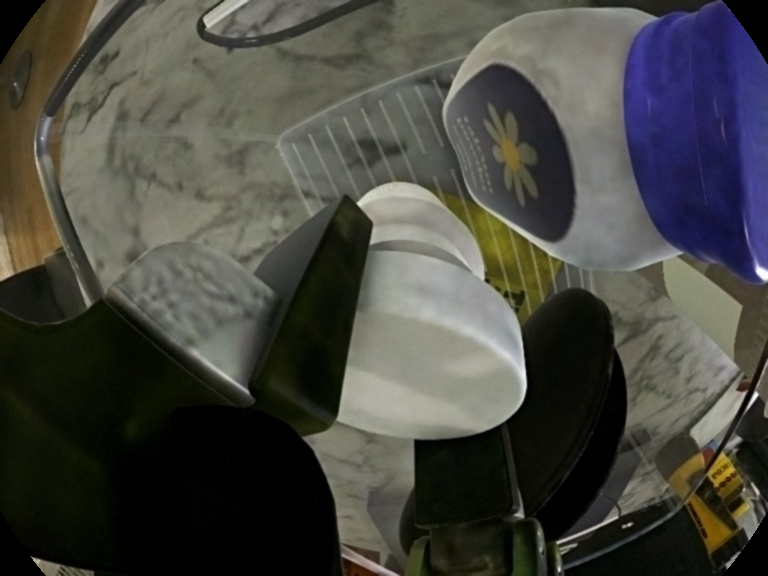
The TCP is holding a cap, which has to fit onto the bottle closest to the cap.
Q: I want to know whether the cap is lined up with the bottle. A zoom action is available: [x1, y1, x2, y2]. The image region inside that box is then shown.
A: [190, 100, 560, 470]
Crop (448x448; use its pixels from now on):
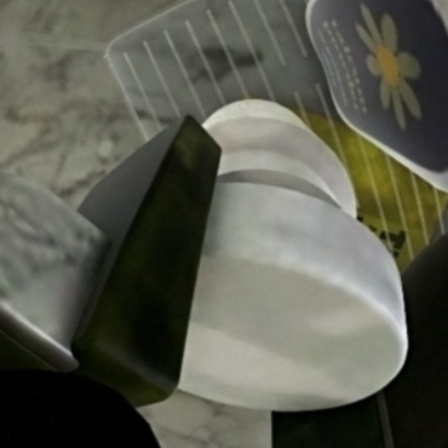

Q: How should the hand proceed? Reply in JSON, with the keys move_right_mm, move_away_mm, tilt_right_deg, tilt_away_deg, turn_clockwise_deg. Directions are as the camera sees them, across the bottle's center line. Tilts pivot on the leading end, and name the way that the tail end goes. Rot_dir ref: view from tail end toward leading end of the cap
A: {"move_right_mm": 0.2, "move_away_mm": 1.9, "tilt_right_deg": 10, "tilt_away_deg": -20, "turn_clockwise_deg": 0}

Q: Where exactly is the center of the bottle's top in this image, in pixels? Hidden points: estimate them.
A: (255, 273)

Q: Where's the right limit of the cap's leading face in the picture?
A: (395, 312)

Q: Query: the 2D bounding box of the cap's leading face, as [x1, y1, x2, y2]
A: [119, 181, 400, 362]

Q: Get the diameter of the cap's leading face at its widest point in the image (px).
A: 285

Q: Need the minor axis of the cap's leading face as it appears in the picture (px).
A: 175

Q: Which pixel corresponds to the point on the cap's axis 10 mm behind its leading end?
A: (243, 351)

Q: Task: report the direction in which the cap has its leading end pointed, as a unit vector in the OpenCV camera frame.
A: [0.20, -0.69, 0.70]

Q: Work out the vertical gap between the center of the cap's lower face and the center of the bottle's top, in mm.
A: 11.0

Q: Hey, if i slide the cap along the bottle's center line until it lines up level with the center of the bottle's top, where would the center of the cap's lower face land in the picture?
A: (254, 264)
